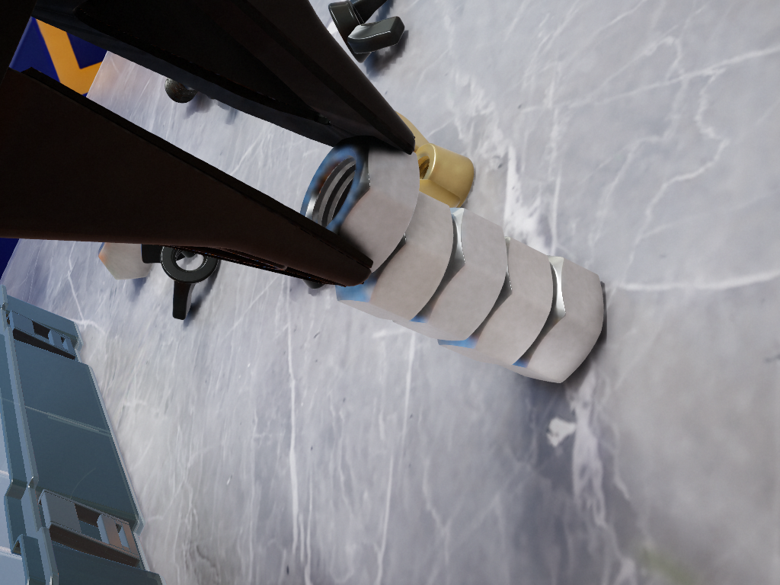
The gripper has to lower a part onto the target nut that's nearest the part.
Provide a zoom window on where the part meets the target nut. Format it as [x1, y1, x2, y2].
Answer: [200, 50, 530, 380]
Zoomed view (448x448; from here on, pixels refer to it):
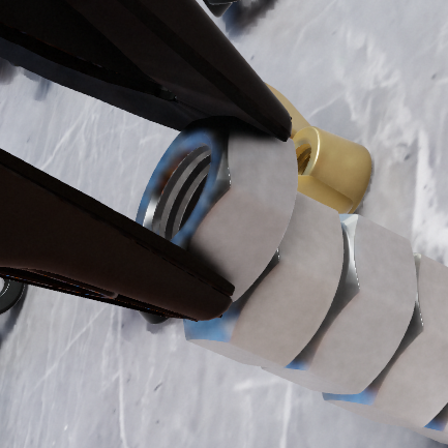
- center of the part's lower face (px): (249, 226)
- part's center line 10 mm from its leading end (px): (187, 196)
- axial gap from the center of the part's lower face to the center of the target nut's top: 1.3 mm
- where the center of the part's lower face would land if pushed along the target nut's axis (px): (257, 230)
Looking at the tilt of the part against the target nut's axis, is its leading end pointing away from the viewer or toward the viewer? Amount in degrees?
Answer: 0°
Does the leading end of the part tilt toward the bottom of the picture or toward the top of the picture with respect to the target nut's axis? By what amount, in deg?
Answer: 0°
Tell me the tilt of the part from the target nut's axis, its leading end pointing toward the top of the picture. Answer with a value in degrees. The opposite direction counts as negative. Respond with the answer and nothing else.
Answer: 0
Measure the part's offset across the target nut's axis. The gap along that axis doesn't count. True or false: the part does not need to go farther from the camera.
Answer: False
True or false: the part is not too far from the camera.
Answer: True
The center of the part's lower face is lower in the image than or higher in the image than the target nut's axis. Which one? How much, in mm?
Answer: 5.4 mm higher
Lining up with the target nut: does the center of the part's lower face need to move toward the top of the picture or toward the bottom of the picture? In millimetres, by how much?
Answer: 5.4 mm down
